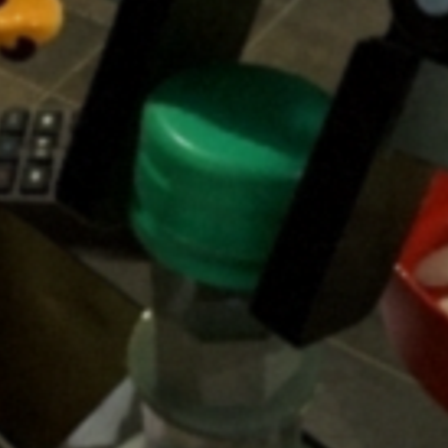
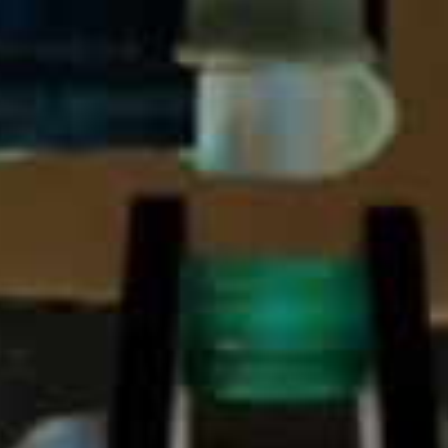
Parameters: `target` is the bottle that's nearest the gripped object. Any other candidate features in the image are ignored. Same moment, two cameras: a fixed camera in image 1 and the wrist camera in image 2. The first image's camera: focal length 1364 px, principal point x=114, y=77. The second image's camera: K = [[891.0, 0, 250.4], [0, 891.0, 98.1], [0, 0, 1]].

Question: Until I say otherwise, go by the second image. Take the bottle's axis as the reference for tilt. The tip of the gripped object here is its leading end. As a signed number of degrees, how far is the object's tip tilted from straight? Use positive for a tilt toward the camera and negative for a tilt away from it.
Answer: -11°
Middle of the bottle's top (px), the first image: x=227, y=283
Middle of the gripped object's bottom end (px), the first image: x=231, y=223
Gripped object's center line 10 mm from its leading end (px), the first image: x=244, y=158
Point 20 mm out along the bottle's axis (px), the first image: x=230, y=173
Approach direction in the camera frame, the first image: [0.03, 0.77, 0.64]
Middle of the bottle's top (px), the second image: x=272, y=169
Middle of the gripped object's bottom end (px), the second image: x=273, y=256
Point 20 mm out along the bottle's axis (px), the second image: x=269, y=319
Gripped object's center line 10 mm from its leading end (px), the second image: x=272, y=333
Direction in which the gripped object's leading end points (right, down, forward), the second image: [0.01, -0.98, 0.19]
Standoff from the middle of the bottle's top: 11.6 mm
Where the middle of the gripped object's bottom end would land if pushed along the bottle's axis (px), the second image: x=275, y=169
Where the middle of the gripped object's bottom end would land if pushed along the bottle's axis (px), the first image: x=229, y=284

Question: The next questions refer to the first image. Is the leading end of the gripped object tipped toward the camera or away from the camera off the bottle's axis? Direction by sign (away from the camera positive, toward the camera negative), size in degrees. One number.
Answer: -9

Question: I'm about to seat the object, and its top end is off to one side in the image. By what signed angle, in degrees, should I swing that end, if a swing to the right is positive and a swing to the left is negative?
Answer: -7°

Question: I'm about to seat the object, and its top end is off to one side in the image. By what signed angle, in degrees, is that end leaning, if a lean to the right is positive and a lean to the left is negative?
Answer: 7°
